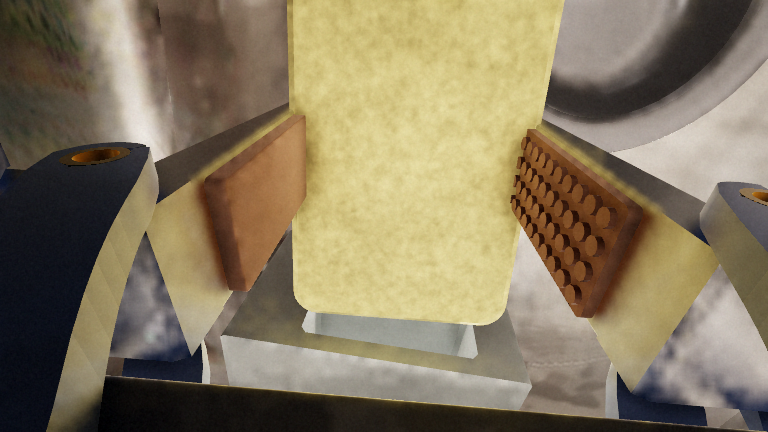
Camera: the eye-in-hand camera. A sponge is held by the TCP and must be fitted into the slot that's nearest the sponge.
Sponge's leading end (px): (397,303)
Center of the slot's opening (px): (391,320)
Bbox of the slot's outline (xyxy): [299, 287, 478, 359]
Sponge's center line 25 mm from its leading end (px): (403,230)
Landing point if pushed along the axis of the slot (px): (389,345)
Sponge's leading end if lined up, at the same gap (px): (398,279)
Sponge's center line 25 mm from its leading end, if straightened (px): (409,239)

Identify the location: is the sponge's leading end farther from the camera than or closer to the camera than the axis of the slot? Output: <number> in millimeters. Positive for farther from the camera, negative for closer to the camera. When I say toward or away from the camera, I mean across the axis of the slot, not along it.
-11.8

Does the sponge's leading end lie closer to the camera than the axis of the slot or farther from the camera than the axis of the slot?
Closer

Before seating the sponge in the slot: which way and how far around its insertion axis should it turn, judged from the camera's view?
clockwise 2°

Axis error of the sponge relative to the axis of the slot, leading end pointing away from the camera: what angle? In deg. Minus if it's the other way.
-12

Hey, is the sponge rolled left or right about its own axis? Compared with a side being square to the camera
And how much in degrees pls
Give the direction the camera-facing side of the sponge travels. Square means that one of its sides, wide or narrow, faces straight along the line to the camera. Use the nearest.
2 degrees right

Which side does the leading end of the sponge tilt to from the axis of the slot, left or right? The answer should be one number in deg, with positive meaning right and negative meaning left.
+5
